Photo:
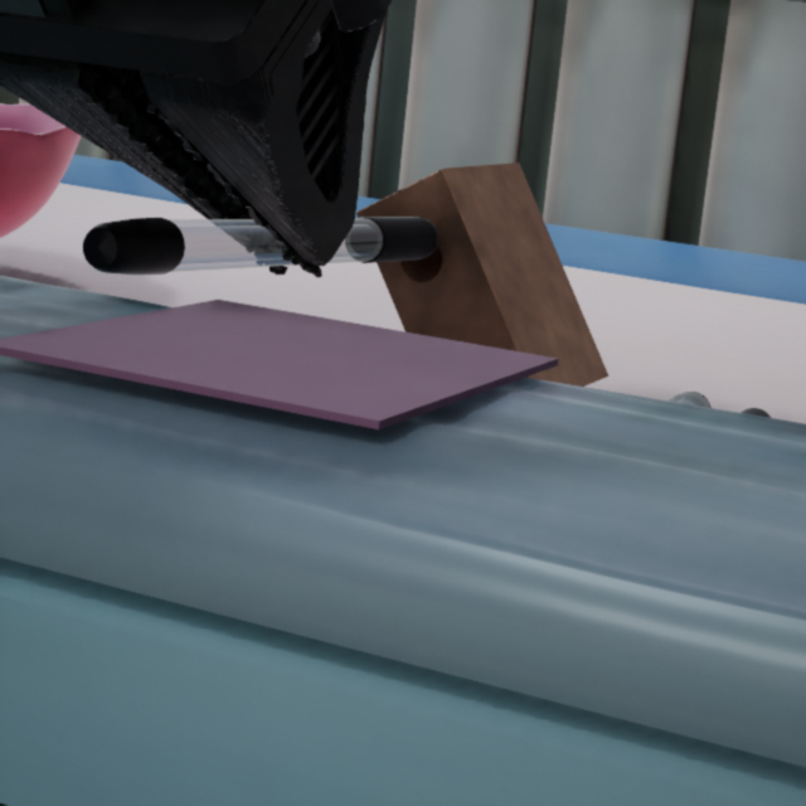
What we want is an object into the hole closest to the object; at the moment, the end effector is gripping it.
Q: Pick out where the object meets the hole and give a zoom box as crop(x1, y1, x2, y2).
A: crop(350, 160, 490, 300)
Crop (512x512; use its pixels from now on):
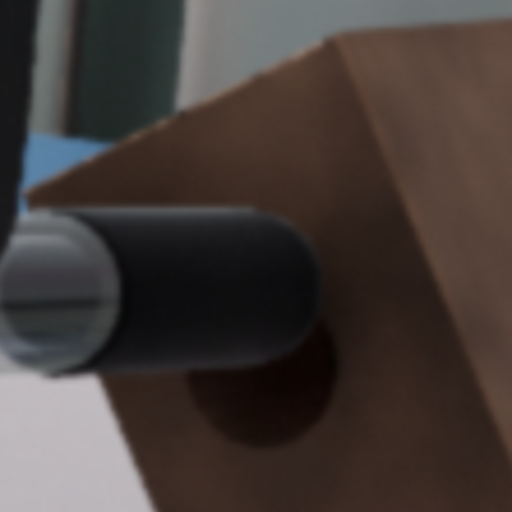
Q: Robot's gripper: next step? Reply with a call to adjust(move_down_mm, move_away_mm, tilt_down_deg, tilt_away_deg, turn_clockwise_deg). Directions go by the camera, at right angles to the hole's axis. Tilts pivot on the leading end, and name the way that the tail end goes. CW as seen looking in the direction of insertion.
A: adjust(4.7, 1.5, 3, 1, 0)
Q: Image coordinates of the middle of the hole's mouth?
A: (260, 365)
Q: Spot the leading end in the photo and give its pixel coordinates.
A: (262, 286)
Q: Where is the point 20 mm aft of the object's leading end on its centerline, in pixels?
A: (117, 290)
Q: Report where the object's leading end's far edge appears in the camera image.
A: (195, 297)
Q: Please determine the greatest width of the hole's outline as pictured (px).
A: 167
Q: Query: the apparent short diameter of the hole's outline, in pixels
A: 150
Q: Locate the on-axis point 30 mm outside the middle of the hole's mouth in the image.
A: (38, 403)
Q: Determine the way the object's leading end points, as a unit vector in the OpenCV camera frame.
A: [0.43, -0.09, 0.90]
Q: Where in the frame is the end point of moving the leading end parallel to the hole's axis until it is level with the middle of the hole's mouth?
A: (270, 285)
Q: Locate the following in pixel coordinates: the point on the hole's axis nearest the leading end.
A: (253, 366)
